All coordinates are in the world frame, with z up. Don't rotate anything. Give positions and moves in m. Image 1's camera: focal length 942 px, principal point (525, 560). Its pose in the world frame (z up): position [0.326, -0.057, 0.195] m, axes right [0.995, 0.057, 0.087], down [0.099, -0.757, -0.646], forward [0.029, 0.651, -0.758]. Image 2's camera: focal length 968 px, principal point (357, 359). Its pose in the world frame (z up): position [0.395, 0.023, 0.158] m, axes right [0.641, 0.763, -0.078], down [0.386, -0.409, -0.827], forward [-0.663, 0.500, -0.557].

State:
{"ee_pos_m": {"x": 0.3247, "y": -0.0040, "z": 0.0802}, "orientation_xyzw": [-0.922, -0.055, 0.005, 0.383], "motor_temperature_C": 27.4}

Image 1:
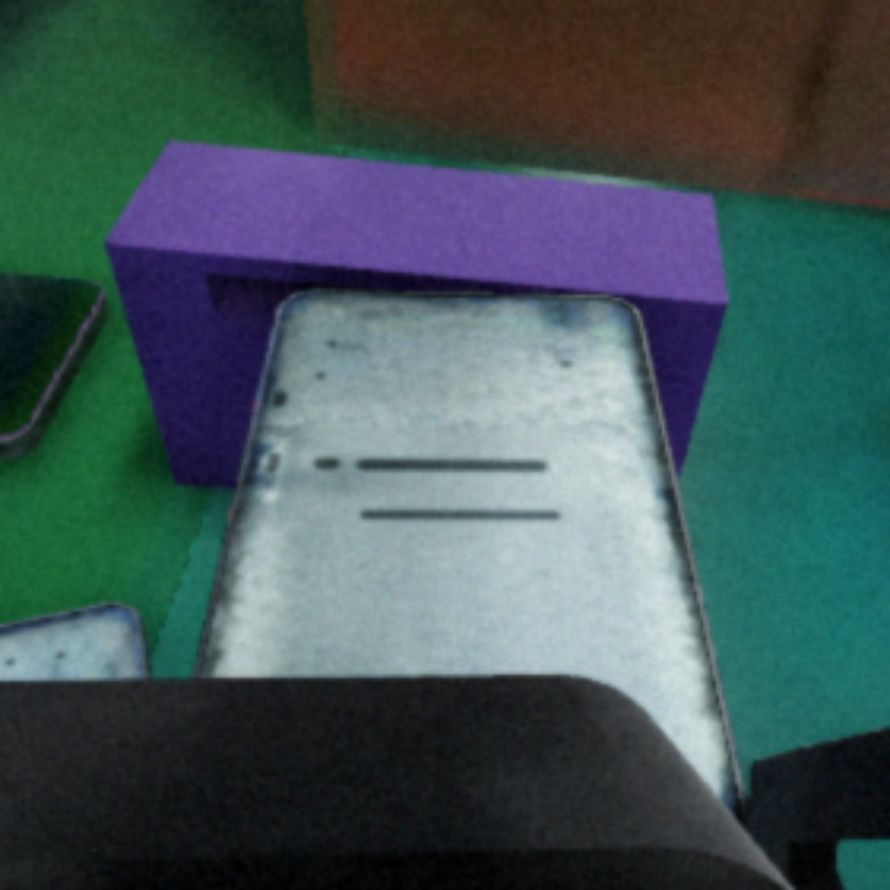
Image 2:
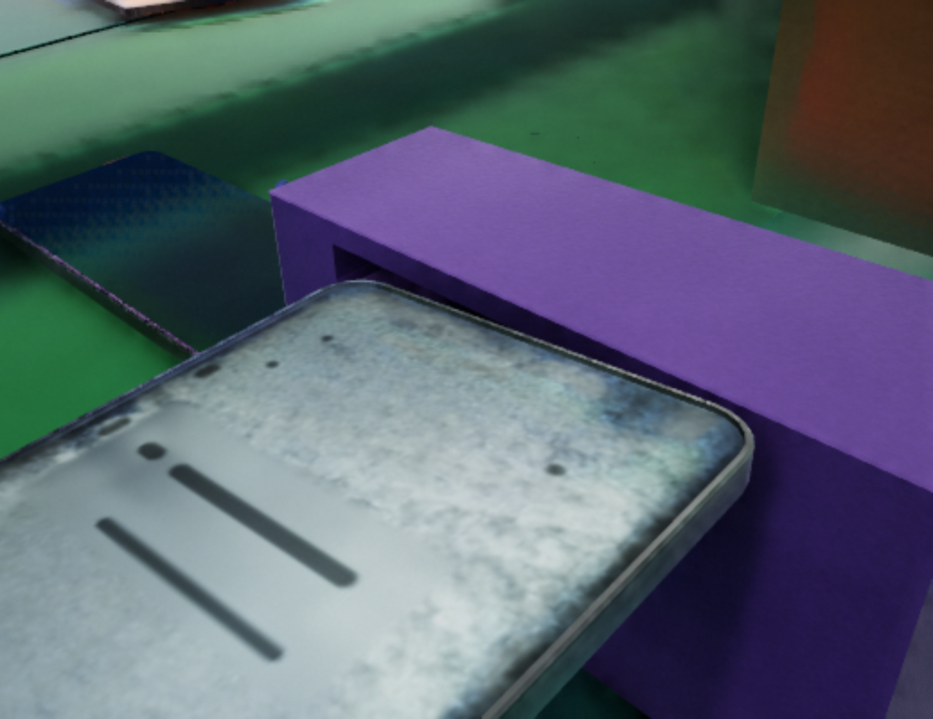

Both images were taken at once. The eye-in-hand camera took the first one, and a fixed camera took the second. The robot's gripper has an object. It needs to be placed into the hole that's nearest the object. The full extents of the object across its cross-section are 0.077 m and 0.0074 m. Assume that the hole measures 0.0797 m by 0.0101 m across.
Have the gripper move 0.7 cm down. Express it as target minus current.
{"x": 0.0000, "y": 0.0000, "z": -0.0070}
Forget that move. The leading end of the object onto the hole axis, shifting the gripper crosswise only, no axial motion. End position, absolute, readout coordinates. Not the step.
{"x": 0.3062, "y": -0.0040, "z": 0.0723}
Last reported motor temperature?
27.4 C
